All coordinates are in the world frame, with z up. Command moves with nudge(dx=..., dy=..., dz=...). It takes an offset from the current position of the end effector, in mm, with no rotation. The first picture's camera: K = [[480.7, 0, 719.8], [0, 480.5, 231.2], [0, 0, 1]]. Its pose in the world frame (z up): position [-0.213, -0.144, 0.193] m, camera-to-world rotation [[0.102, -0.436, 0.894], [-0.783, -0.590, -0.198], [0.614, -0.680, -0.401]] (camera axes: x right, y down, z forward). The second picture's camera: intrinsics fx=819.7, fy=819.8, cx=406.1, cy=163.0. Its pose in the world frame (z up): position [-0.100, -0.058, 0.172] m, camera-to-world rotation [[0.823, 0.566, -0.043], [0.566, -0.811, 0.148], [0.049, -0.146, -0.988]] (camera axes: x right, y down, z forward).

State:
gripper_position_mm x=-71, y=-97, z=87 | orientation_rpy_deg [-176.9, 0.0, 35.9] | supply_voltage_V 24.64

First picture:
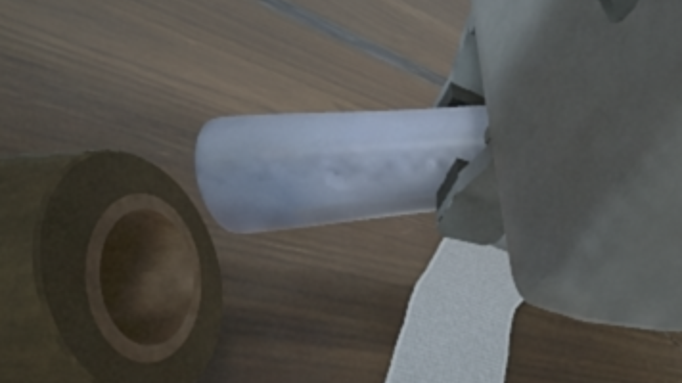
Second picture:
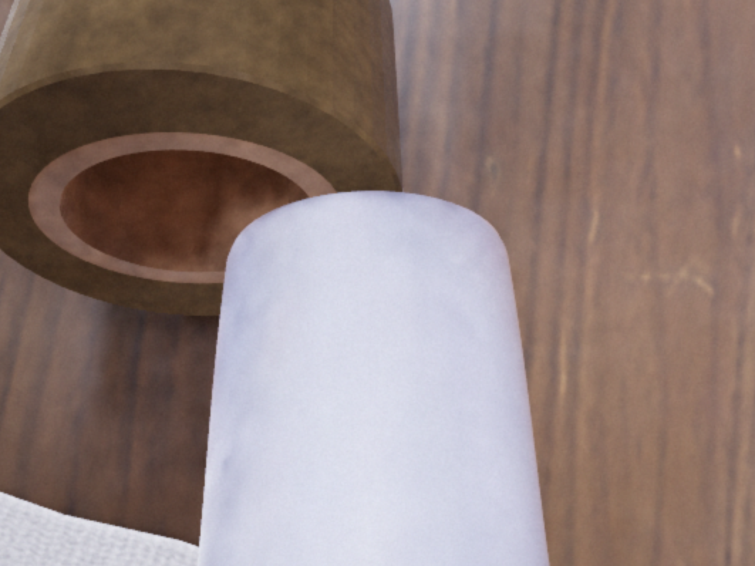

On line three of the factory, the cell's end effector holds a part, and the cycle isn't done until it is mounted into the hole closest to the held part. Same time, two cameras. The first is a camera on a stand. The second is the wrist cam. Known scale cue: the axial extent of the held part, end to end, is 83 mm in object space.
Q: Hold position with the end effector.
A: nudge(dx=0, dy=0, dz=0)
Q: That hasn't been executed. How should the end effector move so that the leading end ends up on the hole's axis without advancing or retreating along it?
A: nudge(dx=-18, dy=-19, dz=-8)
